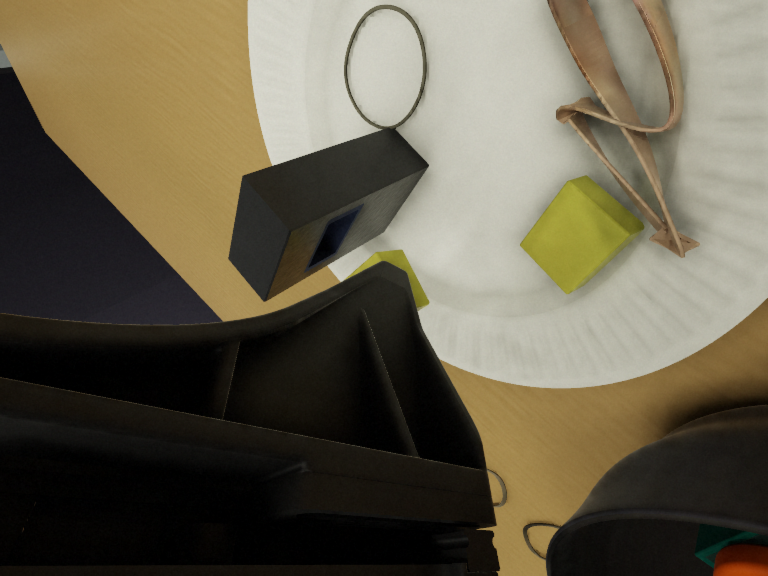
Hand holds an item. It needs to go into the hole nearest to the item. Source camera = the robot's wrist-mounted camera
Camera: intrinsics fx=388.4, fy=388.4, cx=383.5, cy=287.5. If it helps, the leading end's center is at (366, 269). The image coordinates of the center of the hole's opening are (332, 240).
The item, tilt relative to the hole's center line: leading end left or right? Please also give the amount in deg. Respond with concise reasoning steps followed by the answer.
Leading end at (366, 269)
10 mm back along its center line: (376, 290)
If it were straight, that would be at (382, 287)
The difference has a component of 6.3 px left
At about 2.46 px/mm, that's 6.3 / 2.46 = 2.6 mm
Its back end leans asin(2.6 / 10) = 15° that way, so its leading end points right
Final answer: right, 15°
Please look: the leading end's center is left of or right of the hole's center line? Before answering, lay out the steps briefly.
Leading end at (366, 269), hole at (332, 240)
Gap along the axis ≈ 19.4 mm
Pushed straight in, it lands at (336, 235)
Its miss has a component of 6.0 px right
Scale that way ≈ 2.38 px/mm
Offset = 6.0 / 2.38 = 2.5 mm
Final answer: right
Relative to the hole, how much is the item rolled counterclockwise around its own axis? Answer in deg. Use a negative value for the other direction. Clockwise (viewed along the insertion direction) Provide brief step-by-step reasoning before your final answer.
Across its leading end, its midline runs from (345, 286) to (389, 249)
Matched to the hole, that would run from (352, 285) to (383, 250)
So it's rolled about 13° clockwise
Final answer: -13
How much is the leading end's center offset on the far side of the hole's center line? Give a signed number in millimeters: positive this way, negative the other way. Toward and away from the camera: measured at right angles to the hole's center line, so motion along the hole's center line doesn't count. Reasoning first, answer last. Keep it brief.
Leading end at (366, 269), hole at (332, 240)
Gap along the axis ≈ 19.4 mm
Pushed straight in, it lands at (336, 235)
Its miss has a component of 1.2 px towards the camera
Scale that way ≈ 0.72 px/mm
Offset = 1.2 / 0.72 = 1.7 mm
Final answer: -1.7
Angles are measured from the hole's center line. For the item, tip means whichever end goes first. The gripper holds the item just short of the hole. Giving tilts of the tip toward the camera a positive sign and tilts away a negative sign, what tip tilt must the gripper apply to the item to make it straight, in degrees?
+6°
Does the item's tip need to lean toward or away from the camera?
It needs to lean toward the camera.
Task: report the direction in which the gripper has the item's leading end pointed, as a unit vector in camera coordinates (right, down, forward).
[-0.43, -0.87, 0.22]
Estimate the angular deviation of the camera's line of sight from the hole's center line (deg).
73°
